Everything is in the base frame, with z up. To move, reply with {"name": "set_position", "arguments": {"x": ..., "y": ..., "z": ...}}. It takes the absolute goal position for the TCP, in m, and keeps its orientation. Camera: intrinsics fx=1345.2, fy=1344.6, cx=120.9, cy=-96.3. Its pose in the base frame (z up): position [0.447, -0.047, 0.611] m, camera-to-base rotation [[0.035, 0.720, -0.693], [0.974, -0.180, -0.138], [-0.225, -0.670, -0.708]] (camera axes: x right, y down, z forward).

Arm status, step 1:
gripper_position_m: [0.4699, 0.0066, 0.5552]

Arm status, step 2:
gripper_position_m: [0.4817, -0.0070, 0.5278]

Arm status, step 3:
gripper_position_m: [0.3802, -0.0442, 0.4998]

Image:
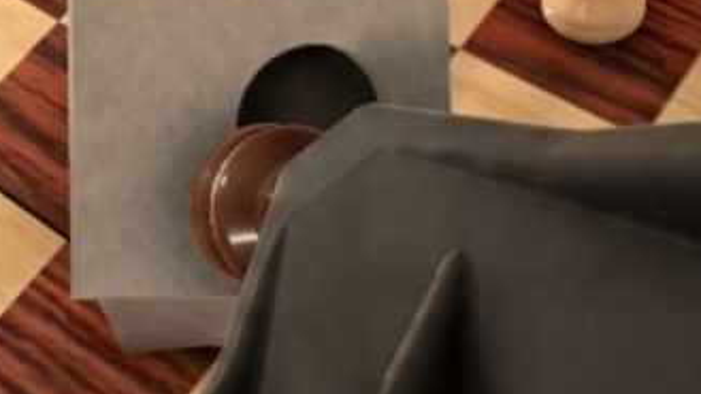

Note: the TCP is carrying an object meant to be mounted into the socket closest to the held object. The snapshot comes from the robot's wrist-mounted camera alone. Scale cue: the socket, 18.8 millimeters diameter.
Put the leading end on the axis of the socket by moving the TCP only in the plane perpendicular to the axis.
{"name": "set_position", "arguments": {"x": 0.3746, "y": -0.0361, "z": 0.5030}}
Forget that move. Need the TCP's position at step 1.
[0.4699, 0.0066, 0.5552]
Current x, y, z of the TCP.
[0.3802, -0.0442, 0.4998]
